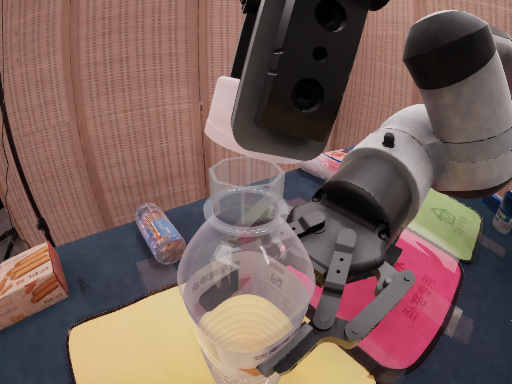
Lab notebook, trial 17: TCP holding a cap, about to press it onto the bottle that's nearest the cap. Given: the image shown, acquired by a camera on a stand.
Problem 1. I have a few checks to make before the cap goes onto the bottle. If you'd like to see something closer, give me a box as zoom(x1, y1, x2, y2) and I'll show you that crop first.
zoom(170, 80, 340, 250)
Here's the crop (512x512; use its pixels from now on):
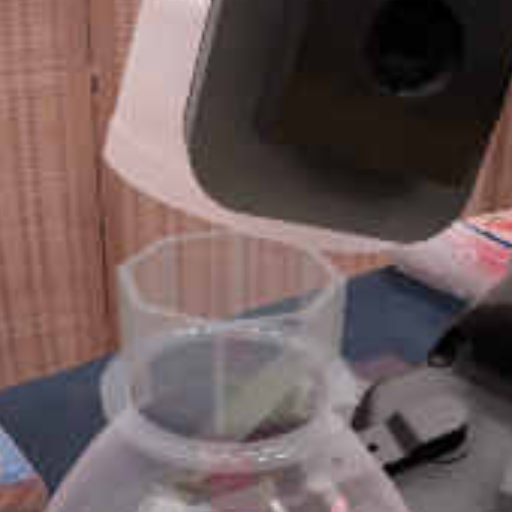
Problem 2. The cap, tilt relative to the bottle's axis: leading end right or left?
left
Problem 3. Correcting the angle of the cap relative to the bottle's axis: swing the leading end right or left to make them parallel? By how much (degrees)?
right, 14°
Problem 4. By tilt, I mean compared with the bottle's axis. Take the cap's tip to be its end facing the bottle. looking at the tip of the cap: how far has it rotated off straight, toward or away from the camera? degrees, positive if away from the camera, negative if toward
-2°
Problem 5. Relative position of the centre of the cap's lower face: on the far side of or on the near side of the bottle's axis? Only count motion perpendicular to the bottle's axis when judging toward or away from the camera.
near side
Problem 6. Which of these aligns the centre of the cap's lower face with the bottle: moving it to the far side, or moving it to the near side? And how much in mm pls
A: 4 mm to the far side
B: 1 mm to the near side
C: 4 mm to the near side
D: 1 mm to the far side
A
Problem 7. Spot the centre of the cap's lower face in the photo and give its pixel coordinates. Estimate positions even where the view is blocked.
(256, 185)
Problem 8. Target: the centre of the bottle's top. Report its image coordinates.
(230, 271)
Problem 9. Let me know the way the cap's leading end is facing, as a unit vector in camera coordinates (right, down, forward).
[-0.28, 0.85, 0.44]
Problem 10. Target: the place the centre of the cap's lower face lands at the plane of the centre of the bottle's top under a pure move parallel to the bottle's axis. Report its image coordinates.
(253, 286)
